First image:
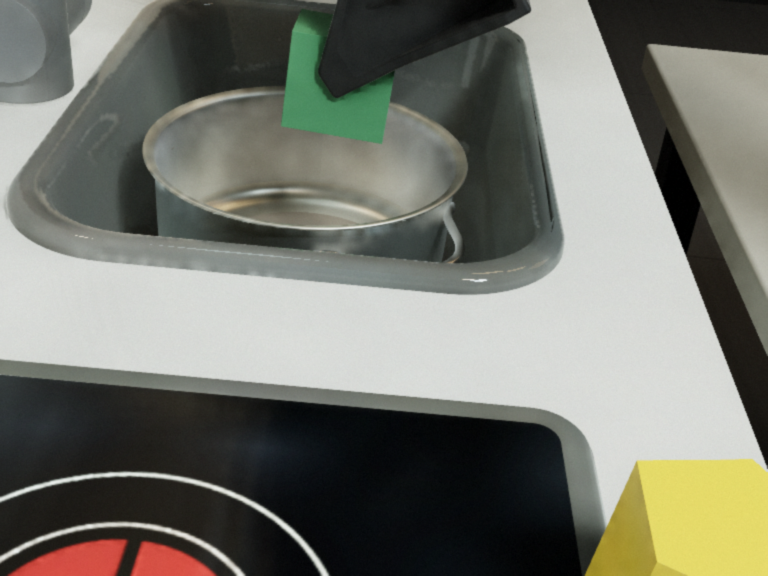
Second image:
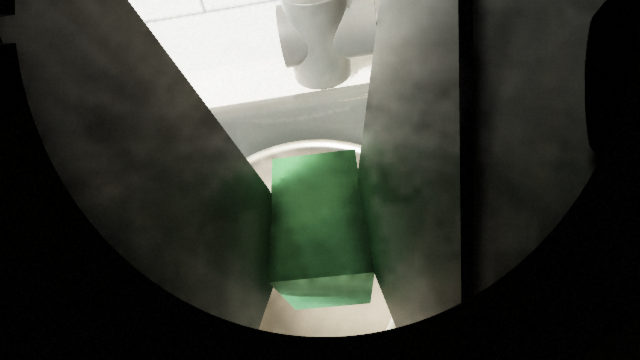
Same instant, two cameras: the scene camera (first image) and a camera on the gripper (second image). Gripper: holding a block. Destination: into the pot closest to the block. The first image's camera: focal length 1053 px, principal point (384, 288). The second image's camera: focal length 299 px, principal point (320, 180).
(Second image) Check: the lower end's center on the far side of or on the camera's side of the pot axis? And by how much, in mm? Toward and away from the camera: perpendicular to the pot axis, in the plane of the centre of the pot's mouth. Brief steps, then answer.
The second image: lower end at (328, 253), pot at (301, 242)
The first image: lower end at (335, 121), pot at (307, 147)
Let g be the gap along the axis, d the offset away from the second image's camera, and s the offset to the right in the second image
s ≈ 8.7 mm
In the second image it looks -7.5 mm out along the axis: 0.46 g + 0.88 d - 0.06 s = -7.5
In the first image it looks 10.6 mm out along the axis: 0.9 g - 0.07 d + 0.43 s = 10.6
Solving: g = 6.7 mm, d = -11.4 mm
Final answer: 11.4 mm to the camera's side

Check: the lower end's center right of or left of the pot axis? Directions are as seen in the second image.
Right

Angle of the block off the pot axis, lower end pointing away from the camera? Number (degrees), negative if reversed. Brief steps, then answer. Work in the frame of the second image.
If it were straight, the block would be seen about 24° from end-on
It's seen about 20° from end-on
Its top leans 24 - 20 = 4° towards the camera, so its lower end points away from the camera
Final answer: 4

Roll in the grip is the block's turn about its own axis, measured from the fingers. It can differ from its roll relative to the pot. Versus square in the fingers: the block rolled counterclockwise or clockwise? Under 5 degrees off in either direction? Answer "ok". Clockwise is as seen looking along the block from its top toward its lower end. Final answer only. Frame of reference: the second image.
ok
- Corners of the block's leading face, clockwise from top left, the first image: (290, 100), (386, 117), (382, 144), (280, 126)
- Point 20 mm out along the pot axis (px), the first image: (310, 98)
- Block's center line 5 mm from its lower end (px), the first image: (336, 109)
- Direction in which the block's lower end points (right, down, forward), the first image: [-0.16, 0.83, 0.53]
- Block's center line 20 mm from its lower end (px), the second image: (322, 232)
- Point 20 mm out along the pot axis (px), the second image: (292, 219)
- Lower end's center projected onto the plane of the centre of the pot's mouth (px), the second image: (330, 260)
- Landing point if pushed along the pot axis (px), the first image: (334, 137)

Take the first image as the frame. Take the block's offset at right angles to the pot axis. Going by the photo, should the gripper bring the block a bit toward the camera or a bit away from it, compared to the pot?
A bit toward the camera, 10.5 mm.

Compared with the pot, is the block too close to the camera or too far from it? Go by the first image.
Too far
